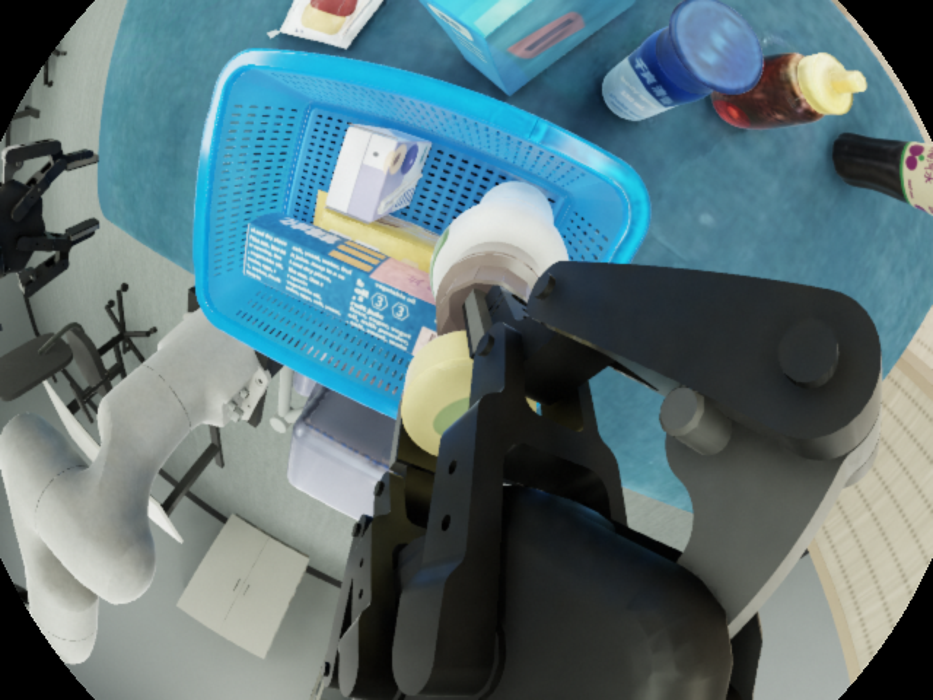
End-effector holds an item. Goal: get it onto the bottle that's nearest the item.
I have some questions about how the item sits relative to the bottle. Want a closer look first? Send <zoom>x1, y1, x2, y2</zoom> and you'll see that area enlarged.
<zoom>350, 260, 570, 480</zoom>
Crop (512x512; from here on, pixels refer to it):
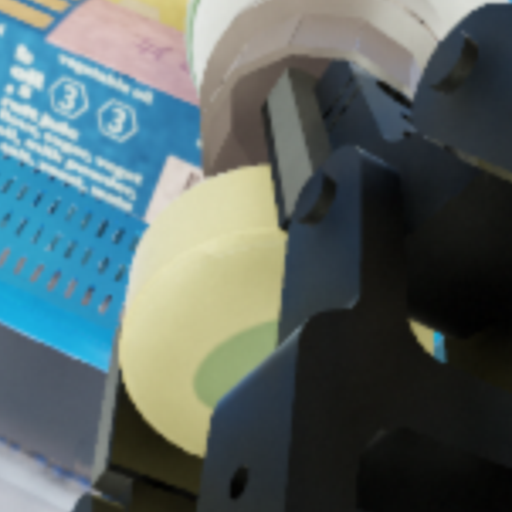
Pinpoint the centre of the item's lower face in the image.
[271, 286]
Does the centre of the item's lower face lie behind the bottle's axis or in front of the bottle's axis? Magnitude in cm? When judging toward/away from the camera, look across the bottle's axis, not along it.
1.6 cm behind
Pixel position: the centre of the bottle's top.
[314, 157]
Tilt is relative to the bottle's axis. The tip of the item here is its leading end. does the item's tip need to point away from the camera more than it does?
no
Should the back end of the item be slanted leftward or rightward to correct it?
It should be slanted leftward.
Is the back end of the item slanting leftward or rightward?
It slants rightward.
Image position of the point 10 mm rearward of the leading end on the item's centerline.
[275, 329]
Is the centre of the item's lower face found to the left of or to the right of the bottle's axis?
Left
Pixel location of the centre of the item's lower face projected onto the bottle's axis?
[304, 195]
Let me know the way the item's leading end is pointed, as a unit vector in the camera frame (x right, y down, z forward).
[-0.06, -0.50, 0.86]
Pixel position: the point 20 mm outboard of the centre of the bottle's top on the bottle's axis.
[293, 233]
